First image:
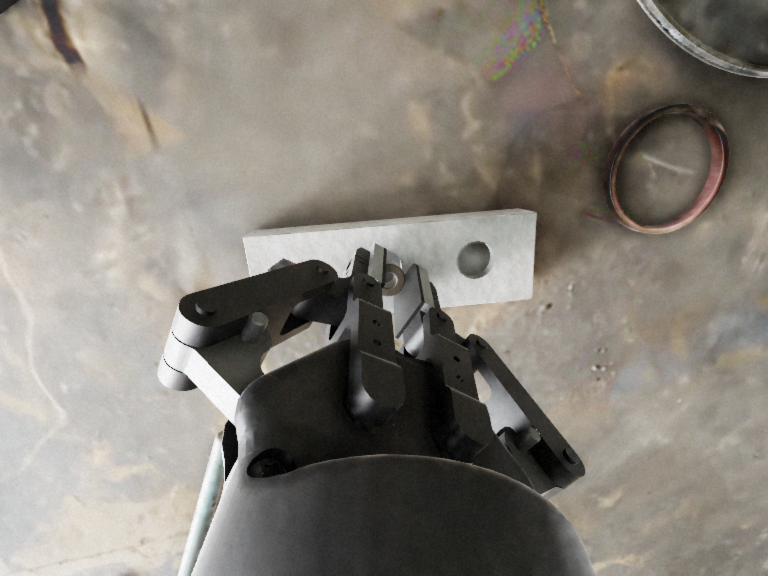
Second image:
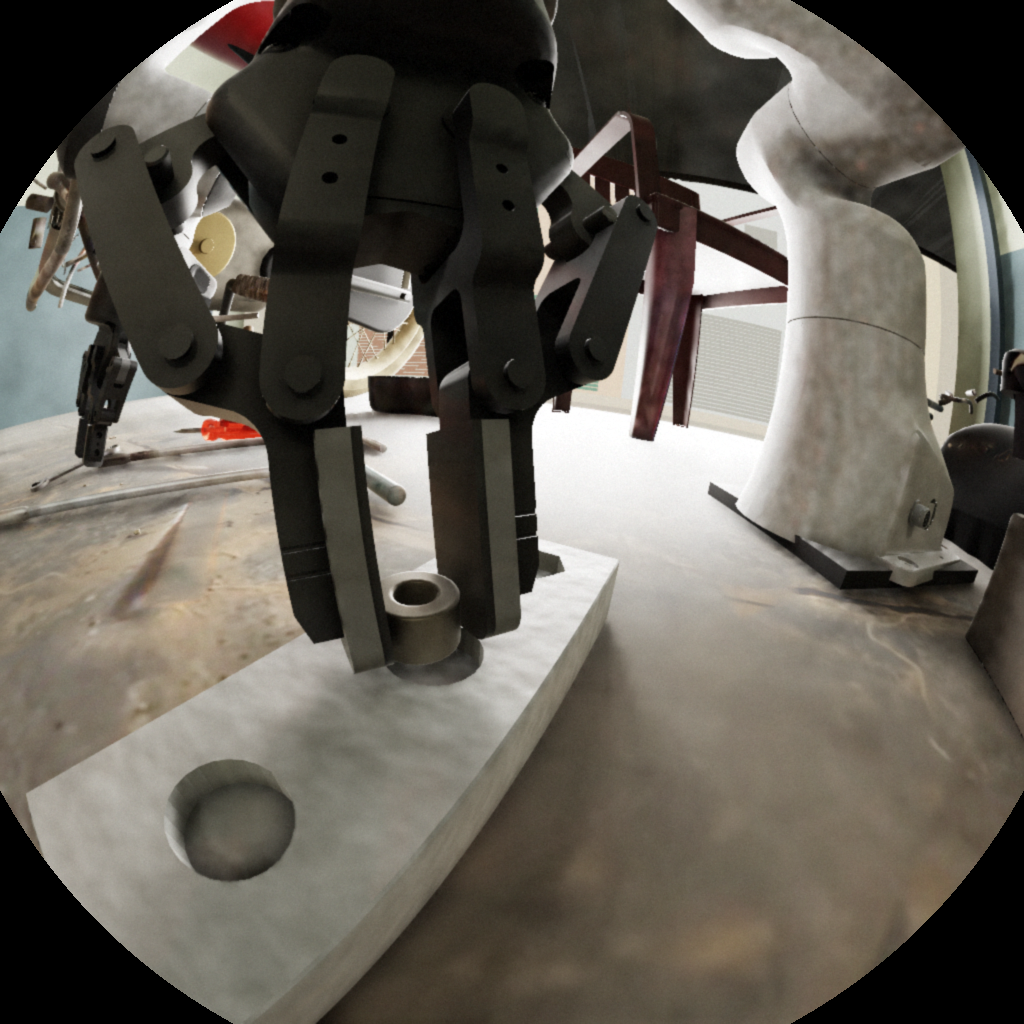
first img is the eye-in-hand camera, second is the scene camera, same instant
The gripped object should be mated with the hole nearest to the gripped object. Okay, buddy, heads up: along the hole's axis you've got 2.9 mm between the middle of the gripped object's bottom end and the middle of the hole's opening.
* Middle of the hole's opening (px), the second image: (432, 650)
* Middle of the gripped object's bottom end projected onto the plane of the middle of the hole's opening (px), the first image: (385, 273)
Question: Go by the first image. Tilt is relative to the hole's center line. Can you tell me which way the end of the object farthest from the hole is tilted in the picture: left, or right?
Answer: Right
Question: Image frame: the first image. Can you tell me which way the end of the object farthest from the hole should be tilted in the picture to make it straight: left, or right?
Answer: Left
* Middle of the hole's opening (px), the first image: (382, 268)
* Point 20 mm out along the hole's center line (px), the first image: (385, 279)
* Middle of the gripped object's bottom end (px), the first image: (385, 274)
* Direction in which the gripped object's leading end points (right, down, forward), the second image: [-0.07, 0.93, 0.35]
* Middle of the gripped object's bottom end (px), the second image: (417, 637)
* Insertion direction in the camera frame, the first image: [-0.08, -0.29, 0.95]
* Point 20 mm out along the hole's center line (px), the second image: (432, 561)
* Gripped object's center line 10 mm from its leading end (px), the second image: (414, 595)
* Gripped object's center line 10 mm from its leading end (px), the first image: (388, 280)
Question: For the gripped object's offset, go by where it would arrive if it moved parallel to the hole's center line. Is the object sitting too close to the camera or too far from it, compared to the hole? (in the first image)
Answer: Too far
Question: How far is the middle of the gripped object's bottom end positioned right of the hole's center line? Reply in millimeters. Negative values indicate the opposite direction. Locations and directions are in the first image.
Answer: 0.7
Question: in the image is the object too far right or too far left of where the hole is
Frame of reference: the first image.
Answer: too far right
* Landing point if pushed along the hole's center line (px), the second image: (418, 649)
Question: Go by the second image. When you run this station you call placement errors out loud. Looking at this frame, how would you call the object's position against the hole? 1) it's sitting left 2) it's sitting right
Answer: 1
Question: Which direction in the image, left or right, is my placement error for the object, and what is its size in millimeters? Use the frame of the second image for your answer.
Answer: Left, 2.9 mm
